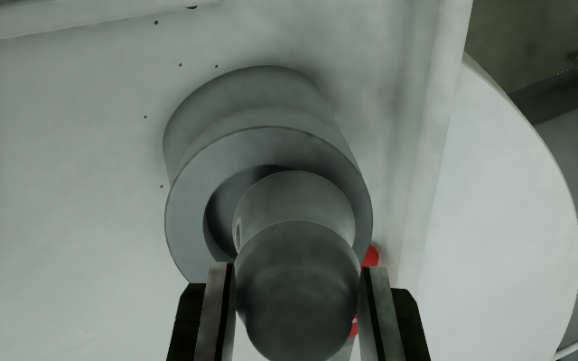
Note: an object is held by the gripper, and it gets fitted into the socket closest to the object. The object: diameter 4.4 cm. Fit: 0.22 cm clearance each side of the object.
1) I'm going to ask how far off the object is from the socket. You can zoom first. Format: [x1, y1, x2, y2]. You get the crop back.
[180, 41, 500, 361]
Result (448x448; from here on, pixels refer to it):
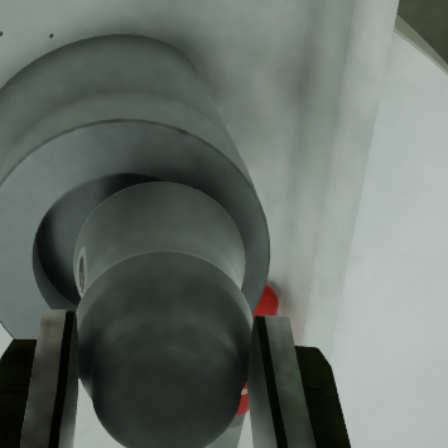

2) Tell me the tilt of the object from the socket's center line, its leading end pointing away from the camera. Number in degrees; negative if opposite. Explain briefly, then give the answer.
Leading end at (159, 262)
50 mm back along its center line: (164, 350)
If it were straight, that would be at (169, 364)
The difference has a component of 14.0 px toward the camera
At about 4.21 px/mm, that's 14.0 / 4.21 = 3.3 mm
Its tail end leans asin(3.3 / 50) = 4° that way, so its leading end points away from the camera
So: 4

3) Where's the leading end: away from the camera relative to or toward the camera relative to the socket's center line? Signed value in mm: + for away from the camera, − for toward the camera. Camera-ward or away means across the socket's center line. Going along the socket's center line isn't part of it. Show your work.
Leading end at (159, 262), socket at (125, 260)
Gap along the axis ≈ 3.6 mm
Pushed straight in, it lands at (158, 256)
Its miss has a component of 1.8 px toward the camera
Scale that way ≈ 3.48 px/mm
Offset = 1.8 / 3.48 = 0.5 mm
So: -0.5

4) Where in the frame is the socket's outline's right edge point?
(217, 255)

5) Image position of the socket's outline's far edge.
(130, 341)

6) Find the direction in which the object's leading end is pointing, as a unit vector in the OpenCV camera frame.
[-0.01, -0.29, 0.96]
